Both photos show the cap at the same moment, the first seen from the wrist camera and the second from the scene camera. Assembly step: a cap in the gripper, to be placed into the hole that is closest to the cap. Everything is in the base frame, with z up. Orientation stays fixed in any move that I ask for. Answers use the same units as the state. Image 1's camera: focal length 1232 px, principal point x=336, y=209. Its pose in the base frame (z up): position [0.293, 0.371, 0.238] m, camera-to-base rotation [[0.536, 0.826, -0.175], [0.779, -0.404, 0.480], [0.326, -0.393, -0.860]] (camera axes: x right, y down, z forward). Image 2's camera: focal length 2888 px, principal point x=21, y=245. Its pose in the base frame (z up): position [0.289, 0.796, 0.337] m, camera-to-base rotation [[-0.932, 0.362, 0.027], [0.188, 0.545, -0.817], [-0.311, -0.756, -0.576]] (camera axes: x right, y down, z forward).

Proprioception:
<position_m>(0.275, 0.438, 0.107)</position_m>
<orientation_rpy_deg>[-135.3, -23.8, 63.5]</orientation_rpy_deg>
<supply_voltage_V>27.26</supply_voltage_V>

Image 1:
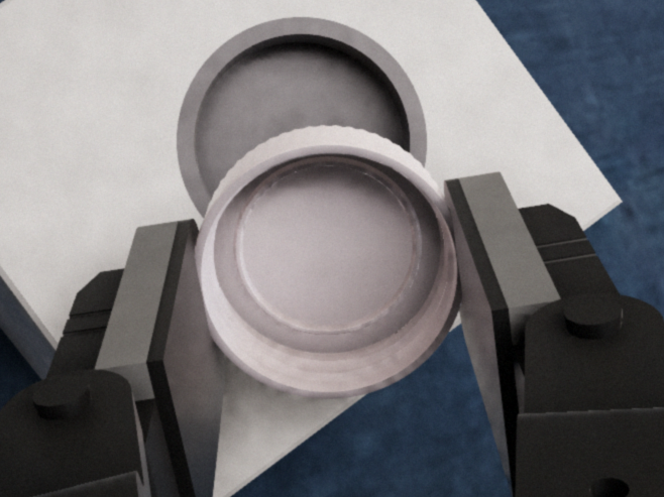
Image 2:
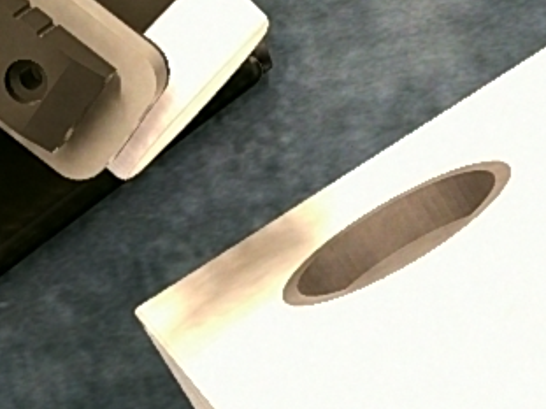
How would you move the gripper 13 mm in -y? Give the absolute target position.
(0.275, 0.425, 0.107)
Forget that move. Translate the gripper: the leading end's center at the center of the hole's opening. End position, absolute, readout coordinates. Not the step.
(0.255, 0.456, 0.085)
